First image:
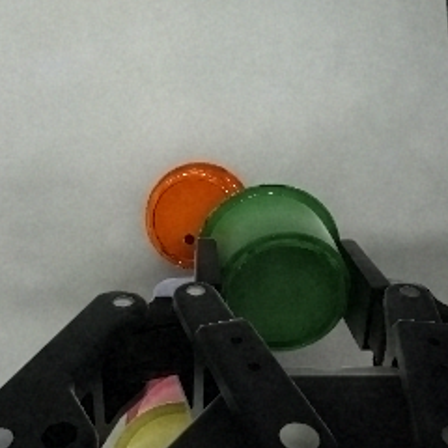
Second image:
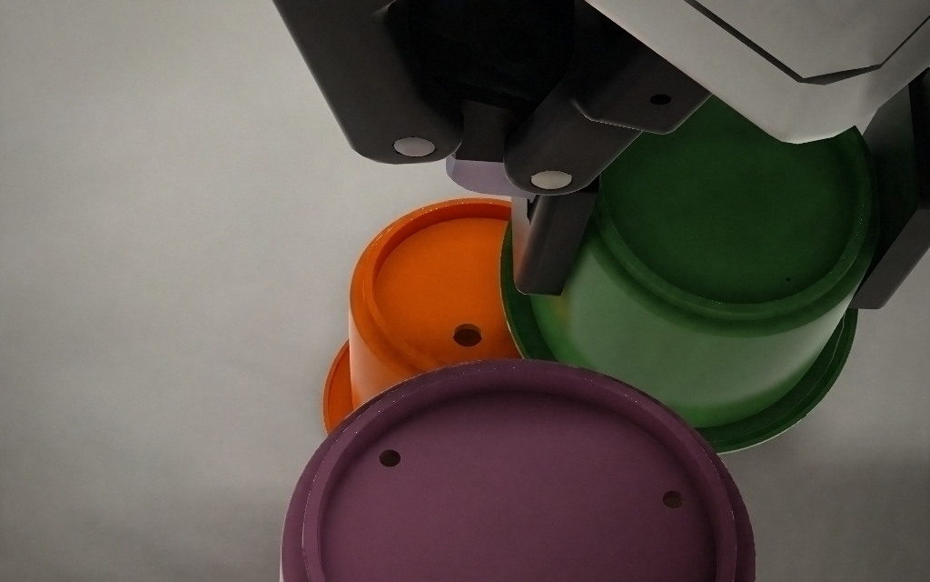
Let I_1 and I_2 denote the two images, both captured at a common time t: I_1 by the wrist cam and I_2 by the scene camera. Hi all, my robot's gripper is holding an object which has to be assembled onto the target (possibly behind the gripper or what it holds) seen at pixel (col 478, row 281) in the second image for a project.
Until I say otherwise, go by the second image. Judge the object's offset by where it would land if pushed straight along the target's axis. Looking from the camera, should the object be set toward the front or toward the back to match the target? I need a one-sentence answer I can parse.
It should be set toward the back.
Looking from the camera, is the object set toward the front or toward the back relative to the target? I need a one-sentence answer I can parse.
It is set toward the front.
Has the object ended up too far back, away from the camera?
No
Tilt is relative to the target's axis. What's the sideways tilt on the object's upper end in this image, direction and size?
Right, 7°
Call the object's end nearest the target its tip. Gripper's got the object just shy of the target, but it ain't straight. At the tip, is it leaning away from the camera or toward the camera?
Away
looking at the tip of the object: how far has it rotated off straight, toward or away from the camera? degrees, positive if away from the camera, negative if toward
+17°
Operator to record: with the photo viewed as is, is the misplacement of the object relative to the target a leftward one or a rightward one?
Rightward
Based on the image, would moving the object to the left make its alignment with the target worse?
No
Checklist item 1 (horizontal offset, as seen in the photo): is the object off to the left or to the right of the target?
Right
